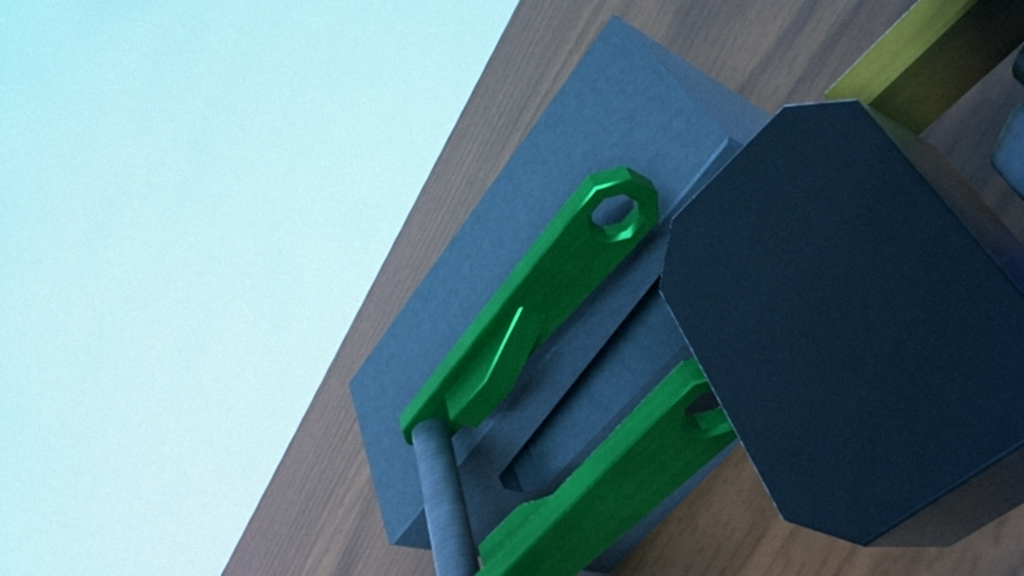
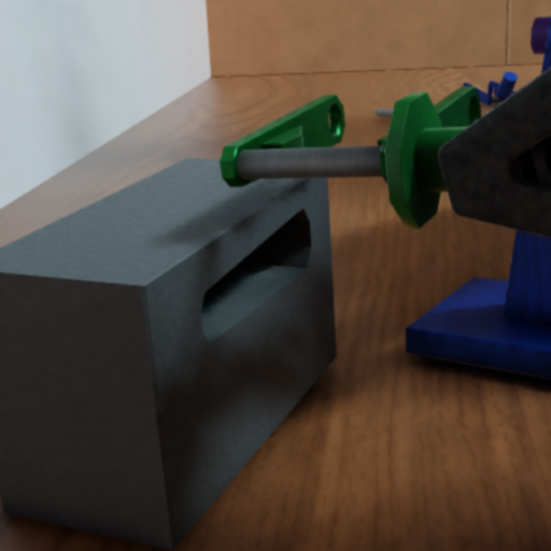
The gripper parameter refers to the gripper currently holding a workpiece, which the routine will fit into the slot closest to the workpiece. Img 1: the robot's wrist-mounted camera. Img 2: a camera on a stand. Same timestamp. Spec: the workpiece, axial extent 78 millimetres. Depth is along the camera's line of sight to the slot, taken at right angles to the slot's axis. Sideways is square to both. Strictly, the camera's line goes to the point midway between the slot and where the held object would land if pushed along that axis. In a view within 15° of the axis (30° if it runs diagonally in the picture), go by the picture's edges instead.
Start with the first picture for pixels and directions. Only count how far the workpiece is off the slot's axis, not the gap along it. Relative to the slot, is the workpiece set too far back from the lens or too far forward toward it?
Too far forward toward the lens, 34.7 mm.

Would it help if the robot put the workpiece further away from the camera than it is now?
Yes

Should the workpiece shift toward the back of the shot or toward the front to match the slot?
Toward the back

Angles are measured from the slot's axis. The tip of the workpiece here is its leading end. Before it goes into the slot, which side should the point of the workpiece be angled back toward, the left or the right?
It should be angled back toward the left.

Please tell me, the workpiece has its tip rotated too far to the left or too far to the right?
Too far to the right.

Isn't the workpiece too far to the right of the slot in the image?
No

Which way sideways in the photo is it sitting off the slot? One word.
left

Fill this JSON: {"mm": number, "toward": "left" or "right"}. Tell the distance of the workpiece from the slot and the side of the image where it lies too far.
{"mm": 10.8, "toward": "left"}
